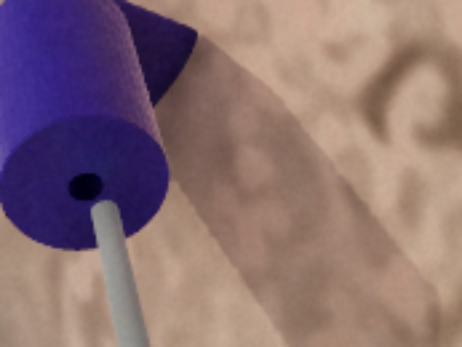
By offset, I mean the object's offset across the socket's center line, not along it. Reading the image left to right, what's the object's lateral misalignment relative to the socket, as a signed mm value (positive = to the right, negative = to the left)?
+2.7 mm
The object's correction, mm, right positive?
-2.7 mm
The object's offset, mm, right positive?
2.7 mm
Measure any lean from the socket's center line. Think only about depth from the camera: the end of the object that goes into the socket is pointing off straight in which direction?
Away from the camera
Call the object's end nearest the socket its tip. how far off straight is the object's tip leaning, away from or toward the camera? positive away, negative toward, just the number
+2.7°
